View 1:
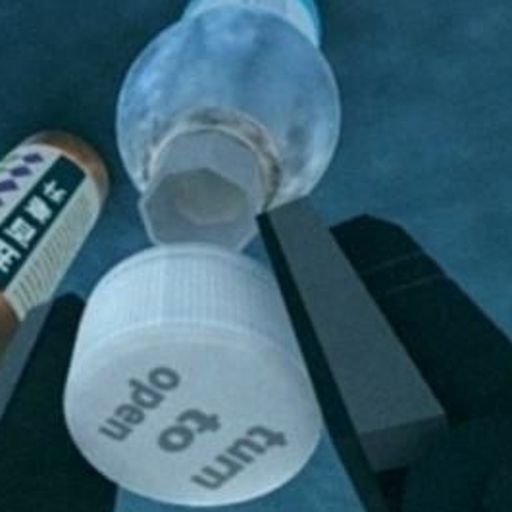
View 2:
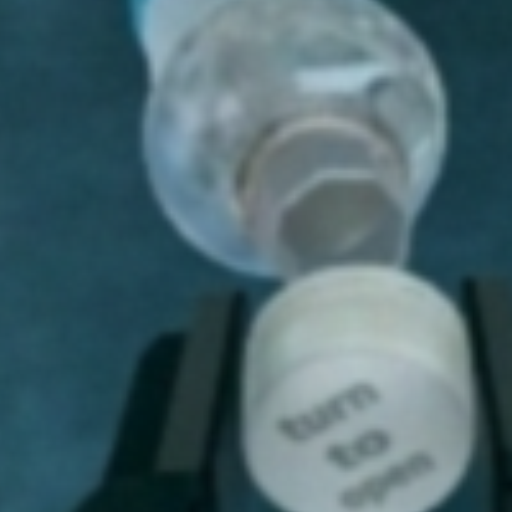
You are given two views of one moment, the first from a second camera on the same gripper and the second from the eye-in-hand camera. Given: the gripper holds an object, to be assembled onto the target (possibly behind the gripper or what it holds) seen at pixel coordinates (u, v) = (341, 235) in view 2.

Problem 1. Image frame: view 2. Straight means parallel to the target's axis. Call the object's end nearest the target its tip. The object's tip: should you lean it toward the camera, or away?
away
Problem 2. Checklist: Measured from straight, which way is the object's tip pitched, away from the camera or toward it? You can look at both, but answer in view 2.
The tip is pitched 2° toward the camera.
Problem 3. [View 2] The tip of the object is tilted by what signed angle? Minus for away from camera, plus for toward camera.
+2°
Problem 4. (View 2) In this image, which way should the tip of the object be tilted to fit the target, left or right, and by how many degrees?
Left, 13 degrees
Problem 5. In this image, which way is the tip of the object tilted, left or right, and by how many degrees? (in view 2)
Right, 13 degrees
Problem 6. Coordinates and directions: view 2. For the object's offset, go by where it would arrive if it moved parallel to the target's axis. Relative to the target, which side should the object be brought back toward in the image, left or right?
Right
